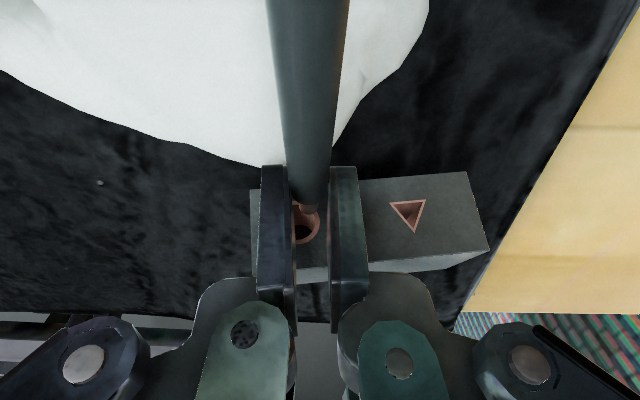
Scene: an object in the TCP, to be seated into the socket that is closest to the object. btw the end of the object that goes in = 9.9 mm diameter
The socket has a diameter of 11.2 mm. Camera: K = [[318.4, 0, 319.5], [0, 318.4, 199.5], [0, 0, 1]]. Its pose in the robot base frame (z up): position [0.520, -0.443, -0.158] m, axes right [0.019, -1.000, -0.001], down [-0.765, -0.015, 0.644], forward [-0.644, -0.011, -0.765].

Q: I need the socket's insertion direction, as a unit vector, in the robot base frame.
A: [-0.88, 0.01, -0.48]

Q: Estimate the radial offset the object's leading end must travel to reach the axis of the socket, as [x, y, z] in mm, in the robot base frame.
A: [-2.4, 3.5, 4.5]

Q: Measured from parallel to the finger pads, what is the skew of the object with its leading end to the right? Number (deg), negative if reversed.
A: 0

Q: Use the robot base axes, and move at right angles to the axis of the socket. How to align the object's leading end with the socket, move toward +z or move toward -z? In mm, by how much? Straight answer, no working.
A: +z, 4.5 mm

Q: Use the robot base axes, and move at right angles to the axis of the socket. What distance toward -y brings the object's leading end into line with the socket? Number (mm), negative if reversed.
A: -3.5

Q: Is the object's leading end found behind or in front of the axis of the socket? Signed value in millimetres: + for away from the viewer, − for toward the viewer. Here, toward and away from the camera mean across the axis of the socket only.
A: 4.8

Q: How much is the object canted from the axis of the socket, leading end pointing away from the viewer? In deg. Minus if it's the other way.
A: -1

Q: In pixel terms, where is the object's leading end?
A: (308,205)

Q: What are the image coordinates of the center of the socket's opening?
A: (296,221)

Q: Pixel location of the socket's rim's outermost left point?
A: (278,223)

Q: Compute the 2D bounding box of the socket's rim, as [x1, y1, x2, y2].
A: [278, 204, 315, 239]

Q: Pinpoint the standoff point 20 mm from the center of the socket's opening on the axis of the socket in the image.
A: (293,197)

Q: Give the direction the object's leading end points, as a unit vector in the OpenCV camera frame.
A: [-0.03, 0.38, 0.92]

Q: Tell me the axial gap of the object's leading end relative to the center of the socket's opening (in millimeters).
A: 0.6 mm

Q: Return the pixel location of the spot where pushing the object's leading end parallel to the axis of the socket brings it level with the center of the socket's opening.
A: (308,206)
